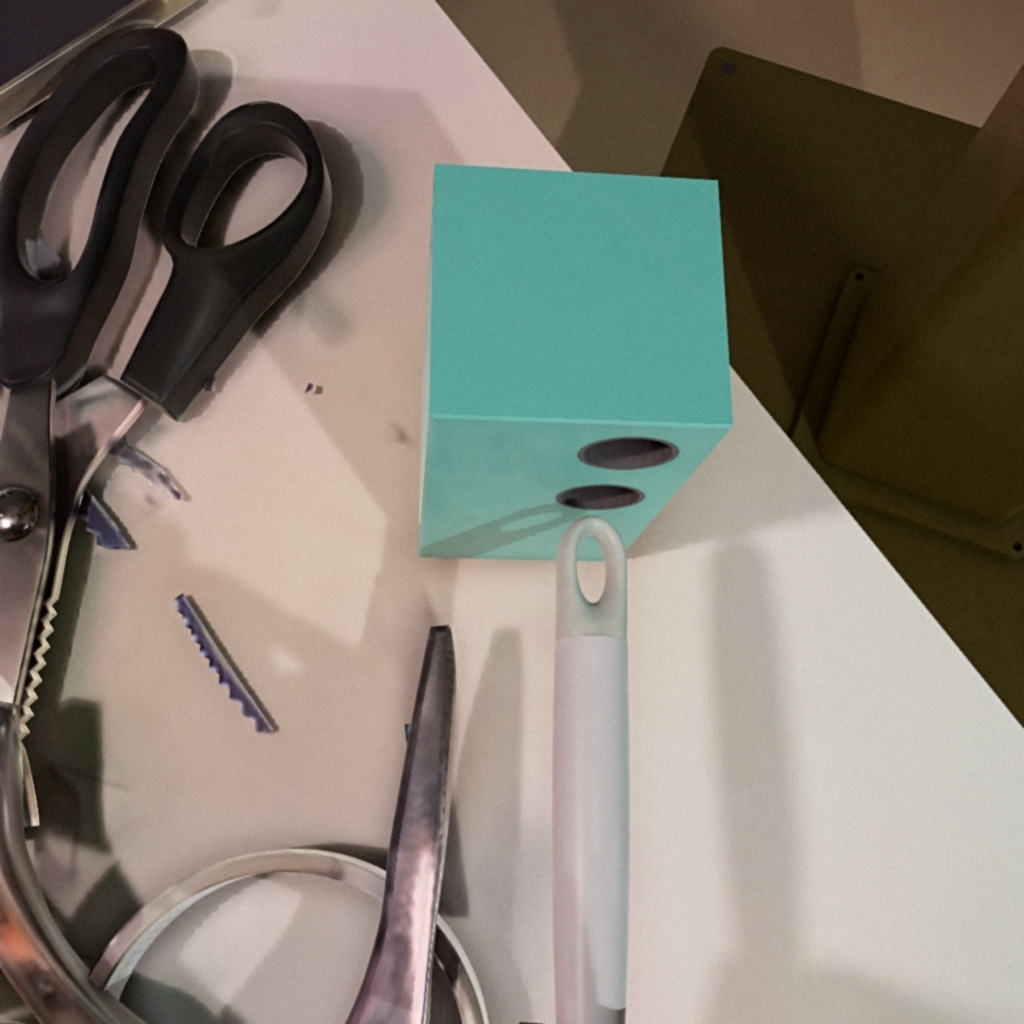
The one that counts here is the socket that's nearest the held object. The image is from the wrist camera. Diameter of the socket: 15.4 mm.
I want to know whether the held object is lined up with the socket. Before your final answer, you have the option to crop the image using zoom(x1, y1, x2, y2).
zoom(360, 400, 780, 820)
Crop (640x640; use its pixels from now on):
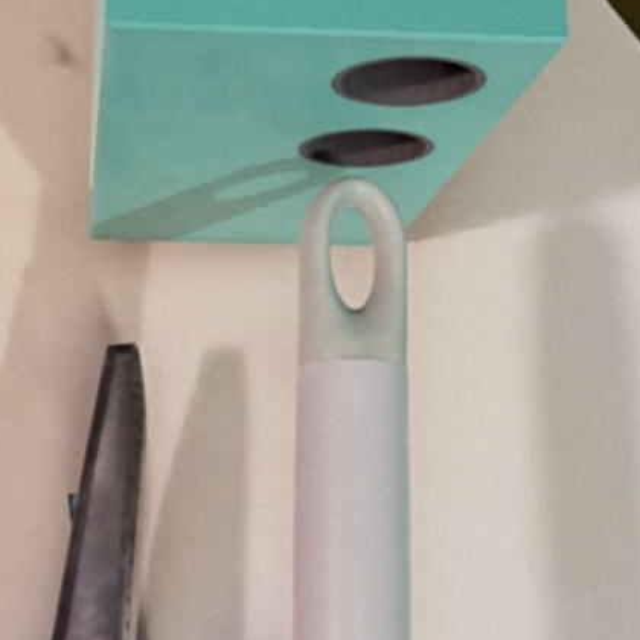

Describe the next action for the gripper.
Tilt the held object's back end 4° away from the camera, pivoting on its leading end. Shift the held object 1.8 mm right. Then push it straight in.

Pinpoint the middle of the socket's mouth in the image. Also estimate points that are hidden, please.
(366,148)

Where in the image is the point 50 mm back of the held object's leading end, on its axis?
(352,585)

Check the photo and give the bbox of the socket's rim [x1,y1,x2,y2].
[305, 130, 427, 165]

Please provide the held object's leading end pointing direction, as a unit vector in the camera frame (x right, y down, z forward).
[0.02, -0.94, 0.33]

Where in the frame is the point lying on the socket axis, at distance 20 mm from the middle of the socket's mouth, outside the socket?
(369,304)

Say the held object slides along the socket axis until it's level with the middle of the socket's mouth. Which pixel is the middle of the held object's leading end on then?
(351,149)
